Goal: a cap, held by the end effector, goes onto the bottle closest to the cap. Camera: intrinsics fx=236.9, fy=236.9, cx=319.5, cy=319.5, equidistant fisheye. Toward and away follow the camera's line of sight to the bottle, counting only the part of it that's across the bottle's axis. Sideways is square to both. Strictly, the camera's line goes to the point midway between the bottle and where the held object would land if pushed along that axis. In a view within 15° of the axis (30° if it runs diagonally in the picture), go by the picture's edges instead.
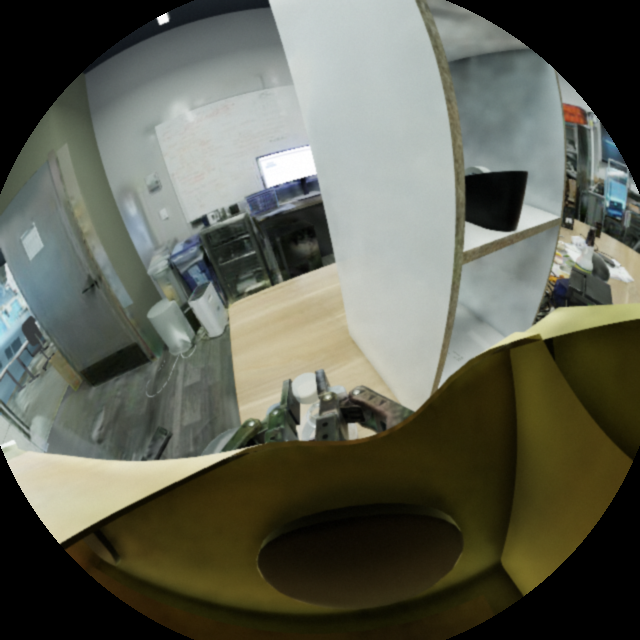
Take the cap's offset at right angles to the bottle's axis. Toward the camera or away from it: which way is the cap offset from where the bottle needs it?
Toward
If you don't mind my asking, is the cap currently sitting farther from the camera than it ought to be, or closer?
closer
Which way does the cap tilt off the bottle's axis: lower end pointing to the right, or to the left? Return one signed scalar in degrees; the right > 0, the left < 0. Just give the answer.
+5
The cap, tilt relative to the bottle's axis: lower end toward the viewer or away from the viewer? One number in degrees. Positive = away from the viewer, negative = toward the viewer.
-3
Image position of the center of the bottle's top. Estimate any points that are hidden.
(318, 409)
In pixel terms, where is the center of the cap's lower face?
(309, 391)
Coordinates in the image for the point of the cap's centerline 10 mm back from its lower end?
(305, 384)
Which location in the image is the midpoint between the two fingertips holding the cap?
(306, 382)
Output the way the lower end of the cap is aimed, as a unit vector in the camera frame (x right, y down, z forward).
[0.31, 0.76, 0.57]
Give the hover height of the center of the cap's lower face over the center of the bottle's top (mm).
38.5 mm
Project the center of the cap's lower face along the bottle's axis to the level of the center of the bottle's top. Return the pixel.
(319, 413)
